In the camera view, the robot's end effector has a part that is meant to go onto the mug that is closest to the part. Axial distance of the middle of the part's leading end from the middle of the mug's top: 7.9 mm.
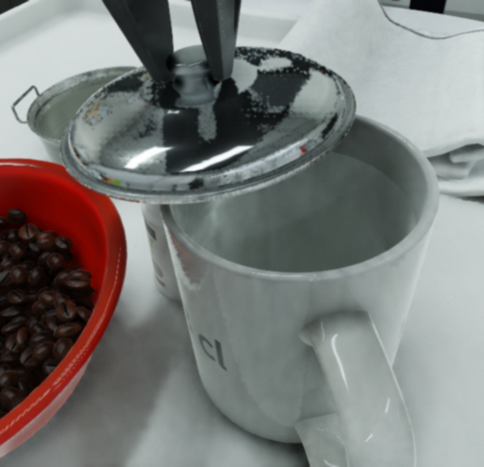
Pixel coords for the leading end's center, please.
(203, 116)
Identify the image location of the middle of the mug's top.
(293, 174)
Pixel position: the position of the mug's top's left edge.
(159, 182)
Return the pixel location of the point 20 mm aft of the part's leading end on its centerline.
(192, 56)
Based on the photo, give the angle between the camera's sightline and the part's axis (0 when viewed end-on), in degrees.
63°
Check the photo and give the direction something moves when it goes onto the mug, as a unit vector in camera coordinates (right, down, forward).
[0.11, 0.71, 0.69]
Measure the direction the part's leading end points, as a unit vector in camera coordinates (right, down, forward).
[0.17, 0.75, 0.64]
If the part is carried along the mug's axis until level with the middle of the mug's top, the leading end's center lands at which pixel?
(205, 137)
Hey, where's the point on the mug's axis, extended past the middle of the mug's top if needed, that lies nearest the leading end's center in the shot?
(294, 152)
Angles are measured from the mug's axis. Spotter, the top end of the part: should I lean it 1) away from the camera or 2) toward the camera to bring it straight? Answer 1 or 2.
2
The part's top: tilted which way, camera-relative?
Away from the camera.
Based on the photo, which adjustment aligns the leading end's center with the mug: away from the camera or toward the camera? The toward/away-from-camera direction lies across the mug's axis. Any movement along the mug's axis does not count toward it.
toward
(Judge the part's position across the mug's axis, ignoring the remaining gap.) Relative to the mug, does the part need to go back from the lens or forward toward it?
Forward toward the lens, 23.0 mm.
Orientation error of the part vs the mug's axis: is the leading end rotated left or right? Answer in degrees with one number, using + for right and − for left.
+3
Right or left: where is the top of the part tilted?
left
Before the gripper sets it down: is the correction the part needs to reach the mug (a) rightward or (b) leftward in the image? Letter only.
a
